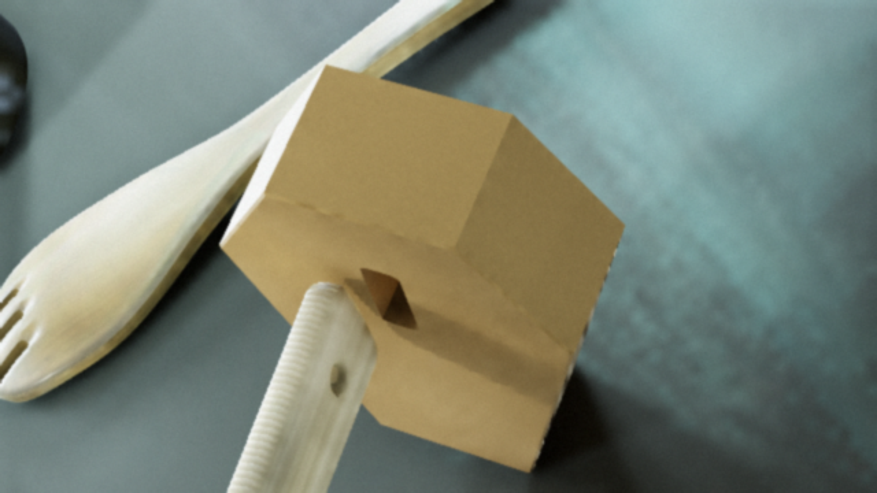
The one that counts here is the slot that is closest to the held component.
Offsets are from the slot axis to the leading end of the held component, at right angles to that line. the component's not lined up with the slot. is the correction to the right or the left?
to the right

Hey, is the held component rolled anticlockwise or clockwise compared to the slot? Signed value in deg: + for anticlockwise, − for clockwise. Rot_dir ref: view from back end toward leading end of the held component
13

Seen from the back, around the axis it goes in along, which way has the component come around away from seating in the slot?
Counterclockwise

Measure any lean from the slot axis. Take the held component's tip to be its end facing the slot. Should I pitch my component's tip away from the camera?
No.

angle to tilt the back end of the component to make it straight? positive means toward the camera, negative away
-13°

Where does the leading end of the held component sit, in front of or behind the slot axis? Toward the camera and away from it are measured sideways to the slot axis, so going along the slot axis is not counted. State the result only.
behind

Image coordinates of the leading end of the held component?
[348, 312]

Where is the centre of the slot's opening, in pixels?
[390, 299]

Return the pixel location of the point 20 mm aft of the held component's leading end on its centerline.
[314, 392]

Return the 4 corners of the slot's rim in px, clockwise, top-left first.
[358, 265], [398, 277], [420, 332], [382, 320]

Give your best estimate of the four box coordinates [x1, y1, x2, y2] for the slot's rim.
[358, 265, 420, 332]

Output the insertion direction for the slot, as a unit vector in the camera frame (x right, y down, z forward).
[0.37, -0.85, 0.37]

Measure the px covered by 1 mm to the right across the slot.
5.0

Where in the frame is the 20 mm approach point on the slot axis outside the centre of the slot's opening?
[351, 387]

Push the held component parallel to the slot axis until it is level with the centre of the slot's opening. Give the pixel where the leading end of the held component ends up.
[356, 296]

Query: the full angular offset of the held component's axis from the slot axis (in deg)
13
